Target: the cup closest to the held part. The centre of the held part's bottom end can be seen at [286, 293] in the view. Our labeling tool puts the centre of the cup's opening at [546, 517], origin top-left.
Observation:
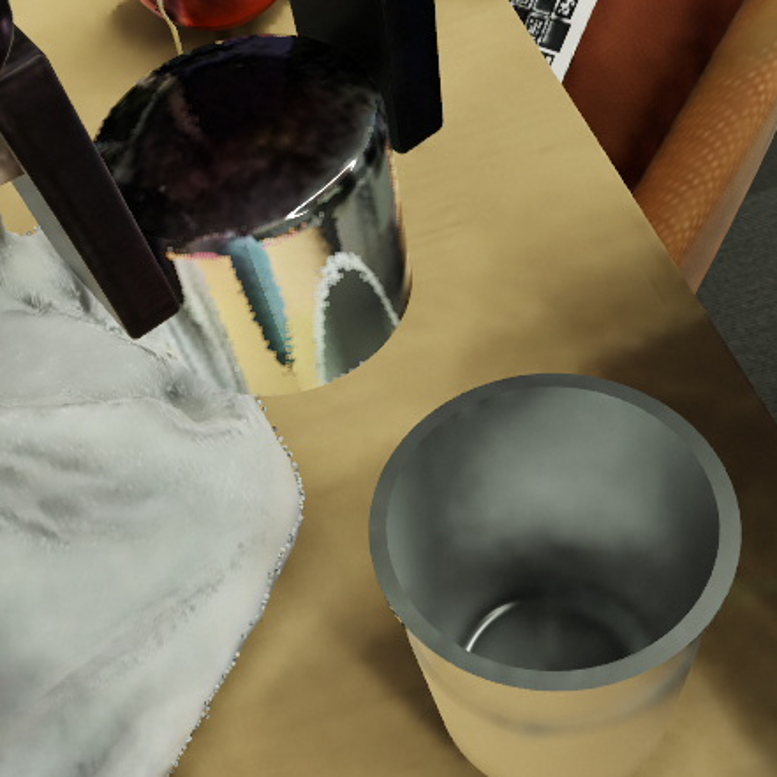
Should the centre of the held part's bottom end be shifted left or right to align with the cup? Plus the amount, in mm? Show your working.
Leading end at [286, 293], cup at [546, 517]
Gap along the axis ≈ 35.2 mm
Pushed straight in, it lands at [335, 428]
Its miss has a component of 186.7 px left
Scale that way ≈ 5.9 px/mm
Offset = 186.7 / 5.9 = 31.6 mm
Final answer: 31.6 mm right
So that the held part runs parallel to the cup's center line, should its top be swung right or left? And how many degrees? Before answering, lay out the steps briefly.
Leading end at [286, 293]
30 mm back along its center line: [231, 126]
If it were straight, that would be at [223, 120]
The difference has a component of 7.0 px right
At about 8.26 px/mm, that's 7.0 / 8.26 = 0.8 mm
Its top leans asin(0.8 / 30) = 2° that way, so its leading end points left
Final answer: 2° left
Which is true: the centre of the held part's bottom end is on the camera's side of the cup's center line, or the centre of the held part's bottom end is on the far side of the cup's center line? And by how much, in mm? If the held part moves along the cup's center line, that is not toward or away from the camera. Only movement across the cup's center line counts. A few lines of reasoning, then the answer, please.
Leading end at [286, 293], cup at [546, 517]
Gap along the axis ≈ 35.2 mm
Pushed straight in, it lands at [335, 428]
Its miss has a component of 130.5 px away from the camera
Scale that way ≈ 4.93 px/mm
Offset = 130.5 / 4.93 = 26.5 mm
Final answer: 26.5 mm to the far side
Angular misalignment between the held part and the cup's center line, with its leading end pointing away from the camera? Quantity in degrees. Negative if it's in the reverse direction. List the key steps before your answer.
If it were straight, the held part would be seen about 46° from end-on
It's seen about 43° from end-on
Its top leans 46 - 43 = 3° towards the camera, so its leading end points away from the camera
Final answer: 3
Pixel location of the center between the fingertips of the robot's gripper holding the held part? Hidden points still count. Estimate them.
[251, 201]
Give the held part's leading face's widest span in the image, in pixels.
254
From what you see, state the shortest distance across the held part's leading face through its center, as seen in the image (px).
189
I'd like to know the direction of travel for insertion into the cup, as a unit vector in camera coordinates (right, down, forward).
[0.20, 0.53, 0.83]
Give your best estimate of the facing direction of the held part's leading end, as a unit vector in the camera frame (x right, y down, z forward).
[0.17, 0.49, 0.85]
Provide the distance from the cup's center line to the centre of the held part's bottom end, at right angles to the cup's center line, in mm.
41.2
